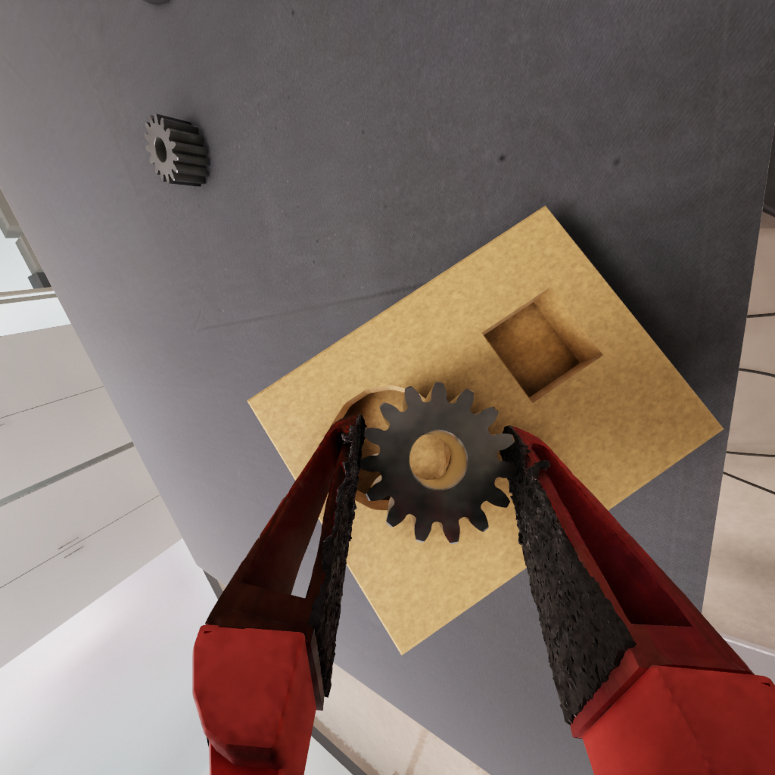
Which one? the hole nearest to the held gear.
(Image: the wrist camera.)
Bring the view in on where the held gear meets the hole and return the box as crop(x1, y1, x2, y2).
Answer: crop(210, 270, 590, 650)
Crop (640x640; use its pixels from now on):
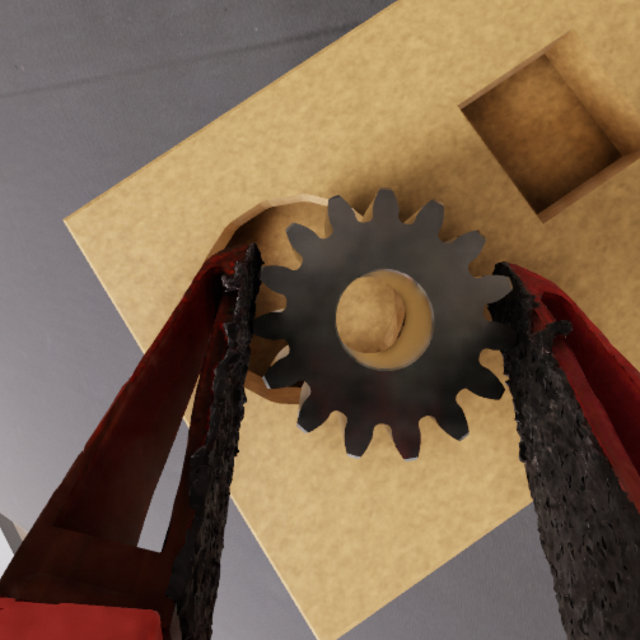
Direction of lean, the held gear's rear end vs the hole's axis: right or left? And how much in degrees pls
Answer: right, 0.5 degrees
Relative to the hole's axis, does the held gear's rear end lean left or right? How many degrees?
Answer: right, 0.5 degrees
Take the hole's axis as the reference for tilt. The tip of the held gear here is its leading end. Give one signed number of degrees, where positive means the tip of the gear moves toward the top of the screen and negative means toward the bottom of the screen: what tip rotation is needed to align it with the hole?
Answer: 4.2
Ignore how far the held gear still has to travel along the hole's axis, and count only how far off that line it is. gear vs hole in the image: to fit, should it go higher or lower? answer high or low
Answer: high
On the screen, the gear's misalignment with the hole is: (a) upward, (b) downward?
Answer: (b) downward
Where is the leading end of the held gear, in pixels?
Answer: (367, 314)
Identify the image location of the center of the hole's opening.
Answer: (300, 297)
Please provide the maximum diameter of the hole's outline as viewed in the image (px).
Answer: 210 px
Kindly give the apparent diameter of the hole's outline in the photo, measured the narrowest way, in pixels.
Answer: 205 px
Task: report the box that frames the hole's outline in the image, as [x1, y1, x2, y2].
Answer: [197, 194, 404, 404]
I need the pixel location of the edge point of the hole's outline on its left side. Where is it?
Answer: (197, 297)
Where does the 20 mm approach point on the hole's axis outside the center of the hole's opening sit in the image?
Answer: (297, 305)
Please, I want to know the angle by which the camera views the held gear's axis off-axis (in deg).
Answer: 6.0 degrees
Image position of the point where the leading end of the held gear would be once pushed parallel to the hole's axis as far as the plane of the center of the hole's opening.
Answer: (365, 311)
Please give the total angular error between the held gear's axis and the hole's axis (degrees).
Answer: 4.2 degrees
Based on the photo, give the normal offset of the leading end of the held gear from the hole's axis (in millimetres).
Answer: 14.2 mm
